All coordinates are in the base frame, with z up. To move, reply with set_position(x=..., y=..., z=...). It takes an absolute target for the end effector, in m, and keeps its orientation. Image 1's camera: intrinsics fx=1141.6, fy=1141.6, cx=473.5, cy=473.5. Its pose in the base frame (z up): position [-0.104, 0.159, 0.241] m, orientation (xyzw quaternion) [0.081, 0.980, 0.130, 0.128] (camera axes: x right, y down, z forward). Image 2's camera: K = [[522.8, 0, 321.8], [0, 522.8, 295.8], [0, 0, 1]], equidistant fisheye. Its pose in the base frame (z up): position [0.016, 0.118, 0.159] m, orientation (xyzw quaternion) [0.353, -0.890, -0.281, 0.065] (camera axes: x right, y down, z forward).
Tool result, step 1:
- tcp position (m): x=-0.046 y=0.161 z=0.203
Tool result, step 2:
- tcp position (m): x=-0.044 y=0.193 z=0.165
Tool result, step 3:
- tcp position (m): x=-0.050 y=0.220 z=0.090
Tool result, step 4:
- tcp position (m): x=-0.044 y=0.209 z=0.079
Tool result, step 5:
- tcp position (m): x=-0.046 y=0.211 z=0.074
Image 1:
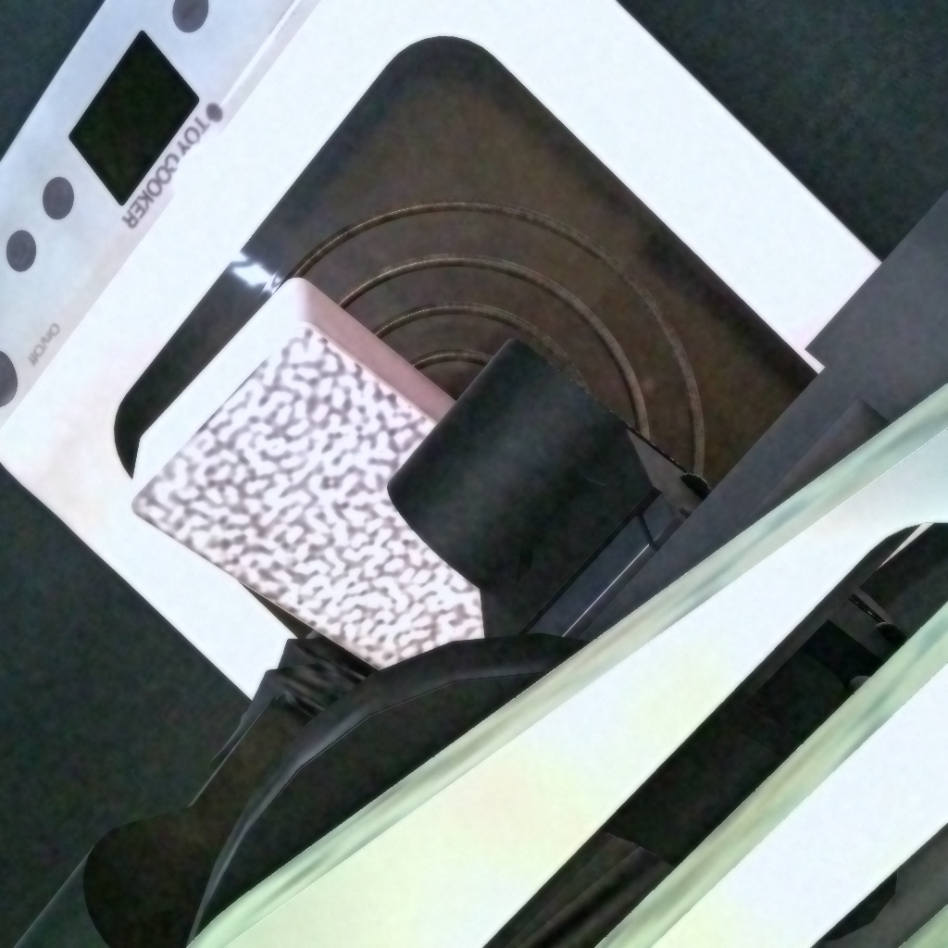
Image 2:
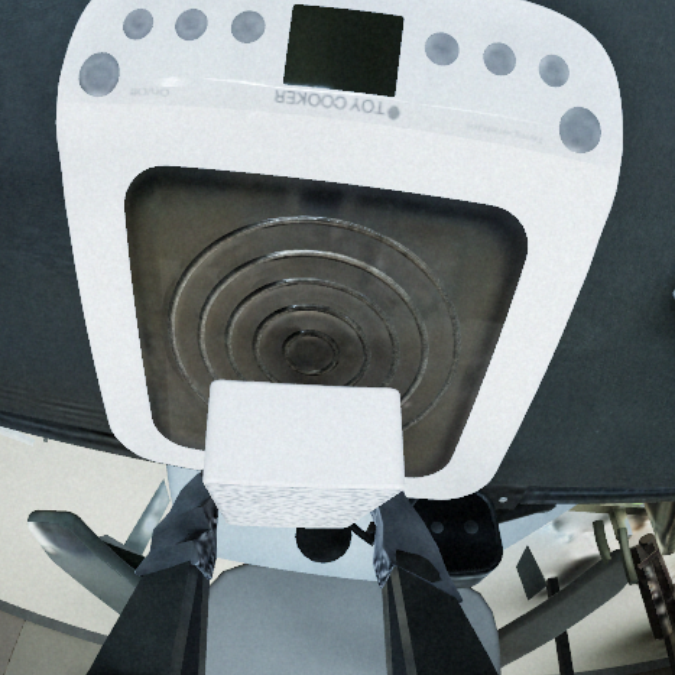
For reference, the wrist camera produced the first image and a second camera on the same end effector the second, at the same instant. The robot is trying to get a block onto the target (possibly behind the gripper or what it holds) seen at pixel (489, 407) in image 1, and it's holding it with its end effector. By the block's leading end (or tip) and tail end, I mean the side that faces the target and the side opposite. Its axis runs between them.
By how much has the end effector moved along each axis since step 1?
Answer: x=0.000 y=0.050 z=-0.129

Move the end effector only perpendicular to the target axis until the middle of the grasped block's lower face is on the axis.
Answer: set_position(x=-0.056, y=0.207, z=0.074)
